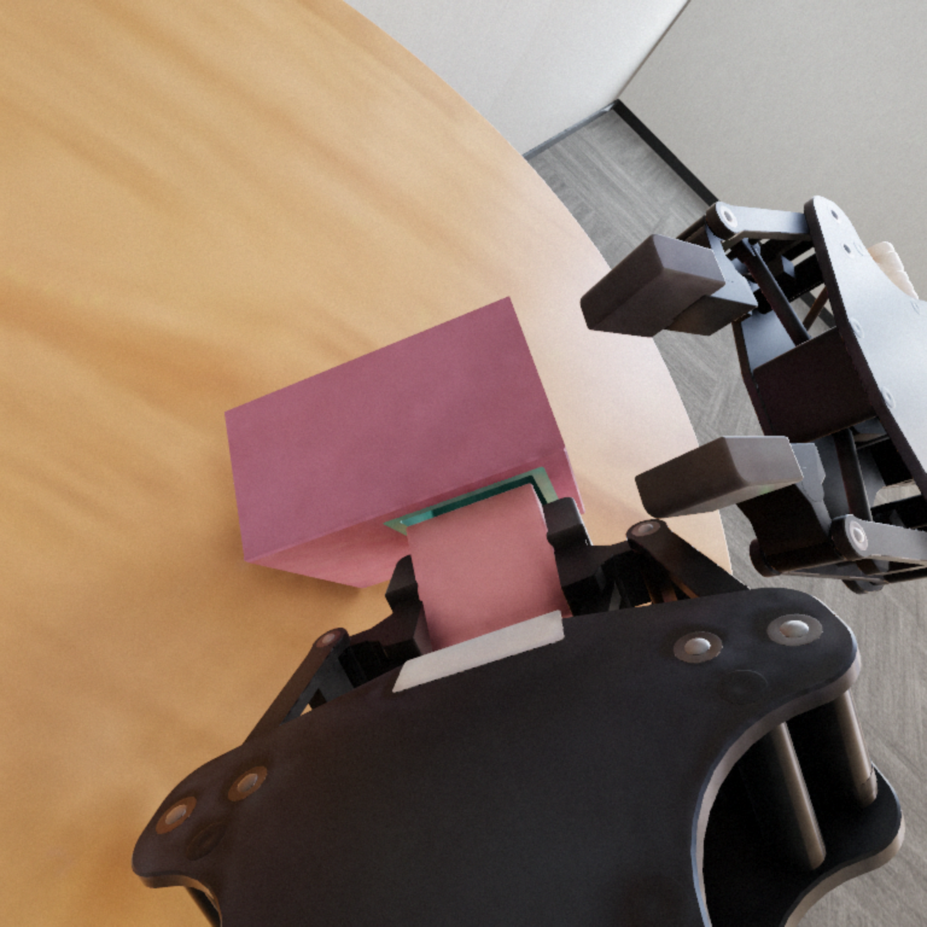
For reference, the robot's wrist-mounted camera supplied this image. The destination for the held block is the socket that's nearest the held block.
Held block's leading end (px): [484, 528]
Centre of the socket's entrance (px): [480, 513]
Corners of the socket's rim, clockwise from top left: [399, 521], [531, 474], [549, 507], [440, 544]
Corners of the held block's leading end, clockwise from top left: [404, 526], [530, 481], [553, 530], [447, 566]
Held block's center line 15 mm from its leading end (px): [500, 586]
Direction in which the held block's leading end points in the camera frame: [-0.22, -0.83, 0.52]
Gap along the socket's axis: 4.6 mm
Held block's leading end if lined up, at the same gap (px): [485, 530]
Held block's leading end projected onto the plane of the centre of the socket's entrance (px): [479, 511]

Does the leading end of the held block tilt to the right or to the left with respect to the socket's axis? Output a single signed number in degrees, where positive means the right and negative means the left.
1

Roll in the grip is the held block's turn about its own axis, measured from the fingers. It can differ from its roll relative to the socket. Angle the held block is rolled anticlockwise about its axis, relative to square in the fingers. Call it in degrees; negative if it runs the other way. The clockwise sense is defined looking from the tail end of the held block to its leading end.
-1

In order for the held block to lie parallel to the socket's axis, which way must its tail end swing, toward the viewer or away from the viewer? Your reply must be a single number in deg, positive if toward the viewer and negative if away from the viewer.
-10

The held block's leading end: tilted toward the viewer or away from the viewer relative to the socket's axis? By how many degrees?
Away, 10°

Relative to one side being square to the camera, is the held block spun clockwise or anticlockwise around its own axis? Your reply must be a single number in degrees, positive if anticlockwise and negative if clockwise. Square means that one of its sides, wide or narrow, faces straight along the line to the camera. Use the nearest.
9
